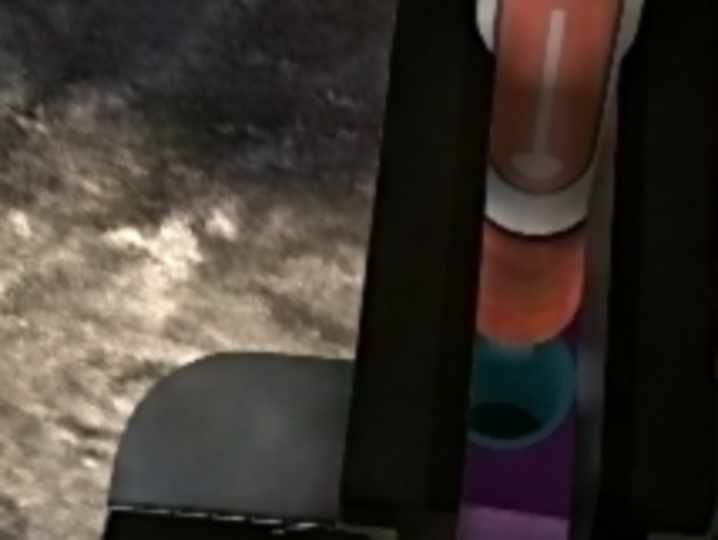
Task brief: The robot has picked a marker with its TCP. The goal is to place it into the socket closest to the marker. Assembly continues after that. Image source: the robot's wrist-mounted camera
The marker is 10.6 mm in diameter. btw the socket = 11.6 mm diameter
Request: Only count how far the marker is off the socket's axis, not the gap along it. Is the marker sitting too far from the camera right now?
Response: No

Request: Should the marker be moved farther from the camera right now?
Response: Yes

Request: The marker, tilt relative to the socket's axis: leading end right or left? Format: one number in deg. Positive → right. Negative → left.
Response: 0

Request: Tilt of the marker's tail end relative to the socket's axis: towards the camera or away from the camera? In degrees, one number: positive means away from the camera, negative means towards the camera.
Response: 1

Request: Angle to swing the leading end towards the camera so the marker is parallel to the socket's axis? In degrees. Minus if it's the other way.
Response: -1
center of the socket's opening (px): [505, 378]
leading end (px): [519, 286]
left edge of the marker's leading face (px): [457, 279]
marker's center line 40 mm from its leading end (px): [549, 70]
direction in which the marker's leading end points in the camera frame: [-0.08, 0.49, 0.87]
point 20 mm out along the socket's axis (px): [513, 308]
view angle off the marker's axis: 20 degrees
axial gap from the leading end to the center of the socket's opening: 31.1 mm
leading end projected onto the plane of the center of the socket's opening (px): [505, 399]
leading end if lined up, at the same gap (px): [519, 262]
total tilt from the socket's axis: 1 degree
